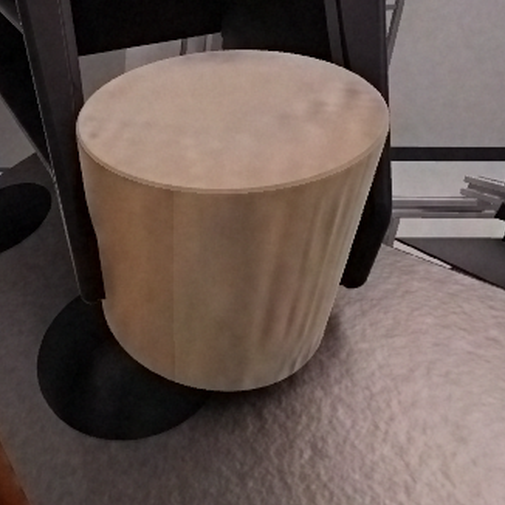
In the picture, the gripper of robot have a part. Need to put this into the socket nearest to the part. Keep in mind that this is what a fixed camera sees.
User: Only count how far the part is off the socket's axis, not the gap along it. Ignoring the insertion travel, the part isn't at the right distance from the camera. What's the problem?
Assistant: It's too close to the camera.
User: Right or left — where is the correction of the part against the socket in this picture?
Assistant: Left
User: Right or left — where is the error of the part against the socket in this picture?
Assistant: Right
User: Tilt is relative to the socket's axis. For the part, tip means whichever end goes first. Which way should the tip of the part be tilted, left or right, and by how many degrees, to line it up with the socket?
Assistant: Right, 12 degrees
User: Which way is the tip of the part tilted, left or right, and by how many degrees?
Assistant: Left, 12 degrees
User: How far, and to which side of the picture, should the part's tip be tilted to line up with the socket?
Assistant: 12° to the right
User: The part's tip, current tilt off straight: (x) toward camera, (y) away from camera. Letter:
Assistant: y
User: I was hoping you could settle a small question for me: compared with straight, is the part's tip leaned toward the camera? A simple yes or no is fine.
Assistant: No
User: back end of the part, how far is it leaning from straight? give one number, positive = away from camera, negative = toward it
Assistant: -5°
